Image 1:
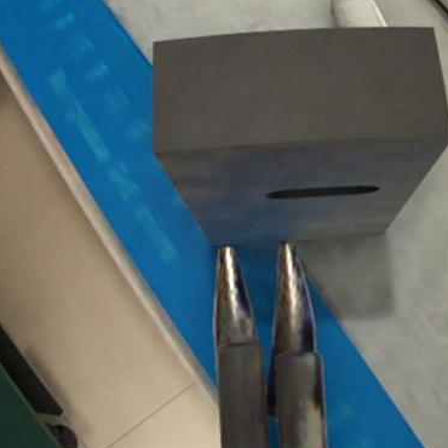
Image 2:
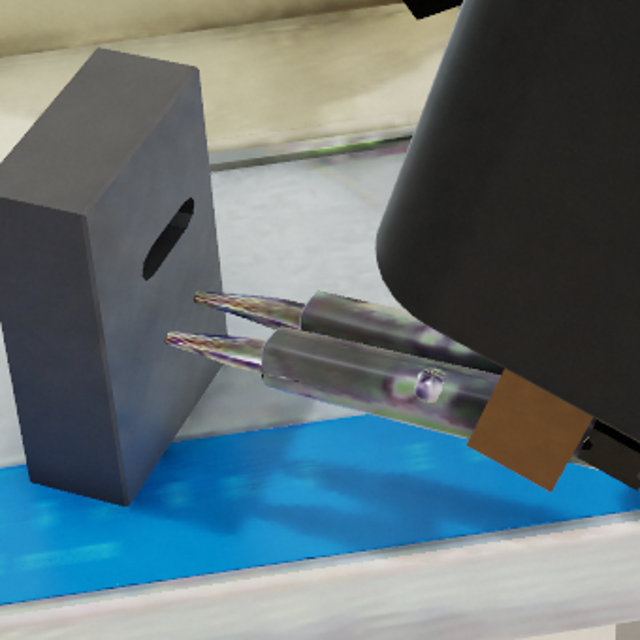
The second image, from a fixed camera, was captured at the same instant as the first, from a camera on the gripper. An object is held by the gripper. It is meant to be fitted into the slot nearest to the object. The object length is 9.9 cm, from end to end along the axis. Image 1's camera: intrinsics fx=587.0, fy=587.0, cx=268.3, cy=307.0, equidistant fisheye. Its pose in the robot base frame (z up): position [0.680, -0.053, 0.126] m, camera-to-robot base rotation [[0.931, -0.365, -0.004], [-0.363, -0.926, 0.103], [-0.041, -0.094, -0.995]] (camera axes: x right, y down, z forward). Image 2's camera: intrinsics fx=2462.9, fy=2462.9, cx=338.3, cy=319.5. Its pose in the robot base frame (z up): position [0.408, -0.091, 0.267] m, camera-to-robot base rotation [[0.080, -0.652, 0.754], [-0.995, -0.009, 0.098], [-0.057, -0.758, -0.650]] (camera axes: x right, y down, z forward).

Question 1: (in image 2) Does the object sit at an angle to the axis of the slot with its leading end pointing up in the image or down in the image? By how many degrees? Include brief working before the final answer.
Leading end at [181, 316]
30 mm back along its center line: [368, 360]
If it were straight, that would be at [368, 359]
The difference has a component of 1.6 px down in the image
At about 6.93 px/mm, that's 1.6 / 6.93 = 0.2 mm
Its rear end leans asin(0.2 / 30) = 0° that way
Answer: 0 degrees
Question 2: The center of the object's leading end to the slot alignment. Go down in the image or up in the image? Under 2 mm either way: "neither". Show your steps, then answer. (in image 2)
Leading end at [181, 316], slot at [168, 238]
Gap along the axis ≈ 6.8 mm
Pushed straight in, it lands at [139, 306]
Its miss has a component of 72.5 px down in the image
Scale that way ≈ 6.66 px/mm
Offset = 72.5 / 6.66 = 10.9 mm
Answer: Up
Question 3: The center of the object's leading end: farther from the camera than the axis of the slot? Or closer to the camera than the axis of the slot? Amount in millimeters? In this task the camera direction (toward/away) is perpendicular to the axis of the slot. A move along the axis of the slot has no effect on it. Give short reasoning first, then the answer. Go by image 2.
Image 2: leading end at [181, 316], slot at [168, 238]
Image 1: leading end at [256, 244], slot at [323, 192]
Let g be the gap along the axis, d the offset away from image 2's camera, and s the offset downward in image 2
s ≈ 10.9 mm
In image 2 it looks 4.2 mm out along the axis: 0.92 g + 0.39 d - 0.01 s = 4.2
In image 1 it looks -11.5 mm across the axis (right is positive): 0.68 d - 0.74 s = -11.5
Solving: g = 6.8 mm, d = -5.0 mm
Answer: Closer, 5.0 mm
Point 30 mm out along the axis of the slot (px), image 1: [337, 383]
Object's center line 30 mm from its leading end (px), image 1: [266, 428]
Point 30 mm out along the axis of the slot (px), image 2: [352, 279]
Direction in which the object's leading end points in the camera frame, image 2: [-0.92, -0.22, 0.32]
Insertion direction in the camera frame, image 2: [-0.92, -0.21, 0.32]
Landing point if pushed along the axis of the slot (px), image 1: [254, 204]
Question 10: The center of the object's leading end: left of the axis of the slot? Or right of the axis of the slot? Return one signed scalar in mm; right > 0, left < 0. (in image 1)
-11.2
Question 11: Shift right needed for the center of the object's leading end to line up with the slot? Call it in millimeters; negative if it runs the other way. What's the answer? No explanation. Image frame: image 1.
11.2
